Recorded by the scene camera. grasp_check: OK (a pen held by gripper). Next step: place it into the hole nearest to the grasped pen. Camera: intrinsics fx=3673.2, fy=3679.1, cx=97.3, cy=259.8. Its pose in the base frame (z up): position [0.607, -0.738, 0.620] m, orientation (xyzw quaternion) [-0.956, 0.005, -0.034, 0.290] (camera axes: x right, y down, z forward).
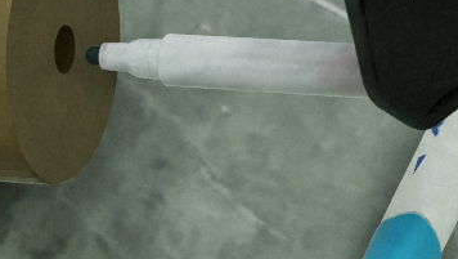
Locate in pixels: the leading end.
(85, 55)

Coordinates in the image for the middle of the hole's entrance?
(64, 49)

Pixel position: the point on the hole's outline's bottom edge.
(63, 74)

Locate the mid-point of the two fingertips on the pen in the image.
(372, 44)

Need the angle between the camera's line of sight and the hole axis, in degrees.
65

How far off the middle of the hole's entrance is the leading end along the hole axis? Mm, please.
5.9 mm

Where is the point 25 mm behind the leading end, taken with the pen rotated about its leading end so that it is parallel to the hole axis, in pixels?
(214, 62)

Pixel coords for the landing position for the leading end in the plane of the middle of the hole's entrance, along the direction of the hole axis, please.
(55, 53)

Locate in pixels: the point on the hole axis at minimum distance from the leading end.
(94, 51)

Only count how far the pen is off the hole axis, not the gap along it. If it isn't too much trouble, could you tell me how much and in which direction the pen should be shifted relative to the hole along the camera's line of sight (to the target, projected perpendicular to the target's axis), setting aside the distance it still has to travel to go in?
3.7 mm away from the camera

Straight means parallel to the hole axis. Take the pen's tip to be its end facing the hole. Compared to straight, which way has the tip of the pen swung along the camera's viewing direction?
Toward the camera

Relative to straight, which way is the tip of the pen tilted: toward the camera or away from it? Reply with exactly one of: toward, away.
toward

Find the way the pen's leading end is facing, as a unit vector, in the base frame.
[-0.89, 0.31, -0.34]

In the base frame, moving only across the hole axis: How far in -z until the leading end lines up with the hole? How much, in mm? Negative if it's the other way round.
2.1

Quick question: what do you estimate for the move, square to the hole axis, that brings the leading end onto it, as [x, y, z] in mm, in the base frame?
[1.8, 2.5, -2.1]

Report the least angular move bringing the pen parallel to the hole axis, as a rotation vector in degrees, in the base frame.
[0, -1, -1]

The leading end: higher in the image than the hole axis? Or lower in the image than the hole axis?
Lower

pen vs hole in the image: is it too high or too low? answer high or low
low

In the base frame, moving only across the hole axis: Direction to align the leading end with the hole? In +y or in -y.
+y
